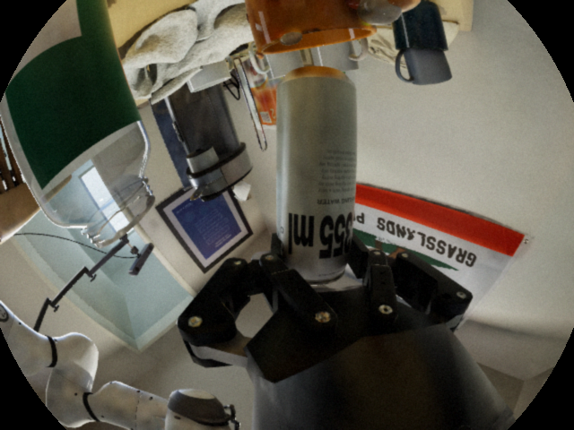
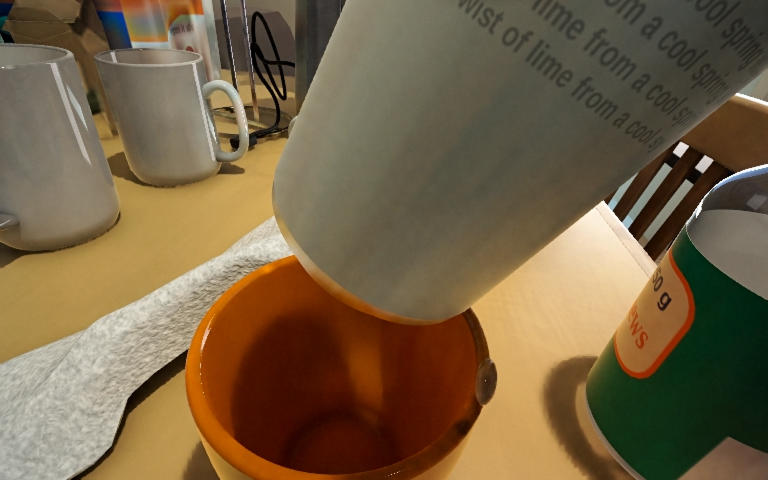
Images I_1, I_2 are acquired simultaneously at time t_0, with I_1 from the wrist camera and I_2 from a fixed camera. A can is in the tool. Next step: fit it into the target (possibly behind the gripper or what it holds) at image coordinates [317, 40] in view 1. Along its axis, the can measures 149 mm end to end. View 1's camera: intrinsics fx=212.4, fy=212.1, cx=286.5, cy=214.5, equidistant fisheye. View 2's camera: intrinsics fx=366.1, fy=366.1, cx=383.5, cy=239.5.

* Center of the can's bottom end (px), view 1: (316, 77)
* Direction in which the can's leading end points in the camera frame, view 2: [-0.49, 0.62, 0.61]
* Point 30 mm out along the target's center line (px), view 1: (326, 77)
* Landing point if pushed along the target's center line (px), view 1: (306, 42)
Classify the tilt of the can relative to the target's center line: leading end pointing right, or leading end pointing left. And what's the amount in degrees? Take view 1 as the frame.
Right, 10°
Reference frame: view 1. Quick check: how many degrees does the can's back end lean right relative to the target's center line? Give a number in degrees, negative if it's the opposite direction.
-10
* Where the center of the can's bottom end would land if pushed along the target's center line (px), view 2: (364, 317)
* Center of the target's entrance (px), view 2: (345, 330)
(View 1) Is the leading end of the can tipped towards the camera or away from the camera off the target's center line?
Away
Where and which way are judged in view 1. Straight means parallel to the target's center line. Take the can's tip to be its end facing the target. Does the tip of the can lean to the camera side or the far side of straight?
It leans to the far side, by 25°.
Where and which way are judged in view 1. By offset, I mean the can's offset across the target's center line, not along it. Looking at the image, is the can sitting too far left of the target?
Yes
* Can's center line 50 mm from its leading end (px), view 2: (496, 74)
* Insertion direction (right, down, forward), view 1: [-0.26, -0.77, -0.58]
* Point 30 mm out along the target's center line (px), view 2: (347, 249)
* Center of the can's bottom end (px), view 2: (369, 242)
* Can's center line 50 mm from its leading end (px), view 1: (316, 141)
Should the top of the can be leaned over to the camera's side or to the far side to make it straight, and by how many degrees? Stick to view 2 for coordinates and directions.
To the far side, 10 degrees.
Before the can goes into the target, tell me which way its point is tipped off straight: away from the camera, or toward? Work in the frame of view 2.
Away
